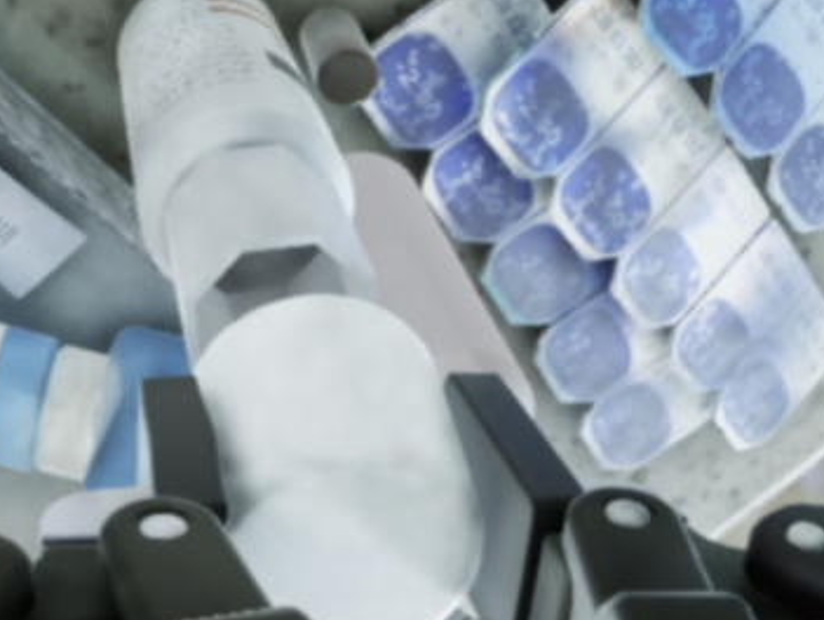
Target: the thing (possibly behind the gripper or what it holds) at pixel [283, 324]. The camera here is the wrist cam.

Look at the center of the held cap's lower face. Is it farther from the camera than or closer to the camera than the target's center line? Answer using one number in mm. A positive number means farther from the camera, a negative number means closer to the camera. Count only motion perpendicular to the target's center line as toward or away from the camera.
5.0
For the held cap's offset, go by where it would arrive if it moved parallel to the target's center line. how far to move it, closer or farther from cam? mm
closer, 5.0 mm
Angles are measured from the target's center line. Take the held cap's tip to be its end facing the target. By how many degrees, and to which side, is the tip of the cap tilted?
2° to the right
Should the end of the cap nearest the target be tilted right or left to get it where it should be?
left
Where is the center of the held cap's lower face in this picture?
[309, 400]
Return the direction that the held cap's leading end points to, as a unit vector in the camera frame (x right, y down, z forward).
[0.00, -0.51, 0.86]
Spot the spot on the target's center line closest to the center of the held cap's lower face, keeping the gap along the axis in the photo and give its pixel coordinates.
[298, 371]
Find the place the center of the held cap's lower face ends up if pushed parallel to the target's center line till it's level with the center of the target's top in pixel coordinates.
[295, 353]
